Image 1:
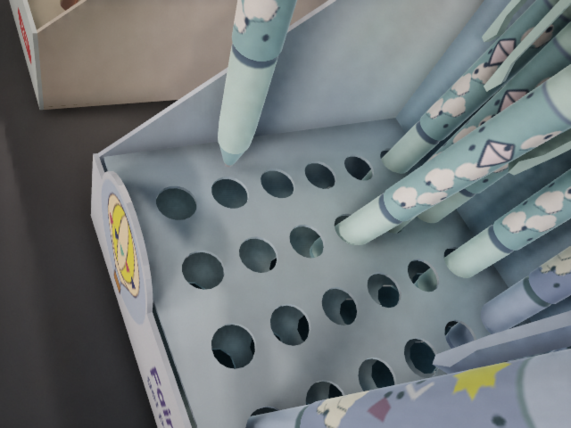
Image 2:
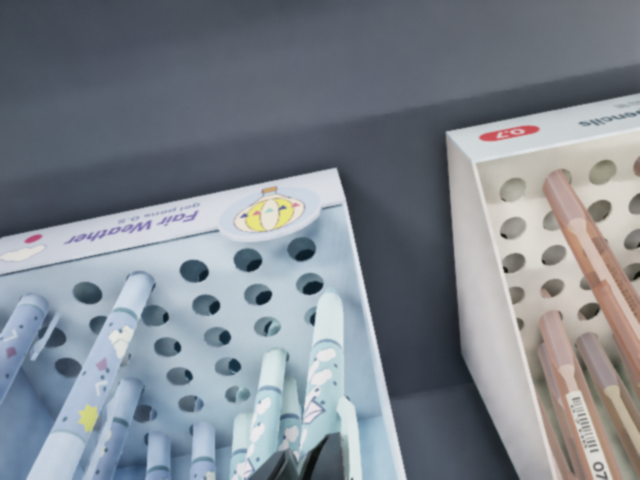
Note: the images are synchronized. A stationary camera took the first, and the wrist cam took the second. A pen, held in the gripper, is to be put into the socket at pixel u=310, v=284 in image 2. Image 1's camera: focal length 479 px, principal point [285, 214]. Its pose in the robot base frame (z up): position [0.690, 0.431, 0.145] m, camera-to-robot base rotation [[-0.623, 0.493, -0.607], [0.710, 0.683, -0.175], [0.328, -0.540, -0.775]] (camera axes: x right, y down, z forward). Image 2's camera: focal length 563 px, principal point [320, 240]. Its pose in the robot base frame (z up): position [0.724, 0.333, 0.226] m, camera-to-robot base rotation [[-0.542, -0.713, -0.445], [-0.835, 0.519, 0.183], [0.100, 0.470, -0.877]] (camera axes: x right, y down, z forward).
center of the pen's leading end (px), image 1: [228, 164]
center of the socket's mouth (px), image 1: [230, 192]
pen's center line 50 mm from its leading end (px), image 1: [255, 49]
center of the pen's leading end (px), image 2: [330, 288]
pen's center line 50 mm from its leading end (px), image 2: [327, 352]
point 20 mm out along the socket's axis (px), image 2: [314, 312]
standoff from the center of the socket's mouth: 3.5 mm
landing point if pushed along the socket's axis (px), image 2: [329, 284]
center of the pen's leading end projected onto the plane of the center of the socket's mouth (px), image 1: [225, 170]

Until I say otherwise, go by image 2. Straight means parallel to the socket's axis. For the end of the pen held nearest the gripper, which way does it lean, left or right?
left

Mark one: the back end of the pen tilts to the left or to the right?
left

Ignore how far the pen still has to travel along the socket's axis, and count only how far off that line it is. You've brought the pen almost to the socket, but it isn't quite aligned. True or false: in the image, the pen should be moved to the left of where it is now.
True

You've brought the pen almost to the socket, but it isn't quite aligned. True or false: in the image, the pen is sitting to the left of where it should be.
False

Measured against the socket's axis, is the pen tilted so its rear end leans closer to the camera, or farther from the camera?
closer

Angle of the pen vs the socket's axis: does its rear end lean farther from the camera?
no

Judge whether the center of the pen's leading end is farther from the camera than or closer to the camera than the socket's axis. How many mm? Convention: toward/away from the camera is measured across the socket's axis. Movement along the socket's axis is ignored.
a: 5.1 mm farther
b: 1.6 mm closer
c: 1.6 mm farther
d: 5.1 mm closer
c

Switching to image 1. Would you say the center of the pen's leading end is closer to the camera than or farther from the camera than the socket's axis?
farther

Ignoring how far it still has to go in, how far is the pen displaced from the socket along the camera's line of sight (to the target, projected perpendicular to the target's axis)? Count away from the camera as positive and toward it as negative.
+7.5 mm

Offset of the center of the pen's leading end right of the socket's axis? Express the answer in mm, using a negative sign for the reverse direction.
-3.7

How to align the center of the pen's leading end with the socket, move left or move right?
right
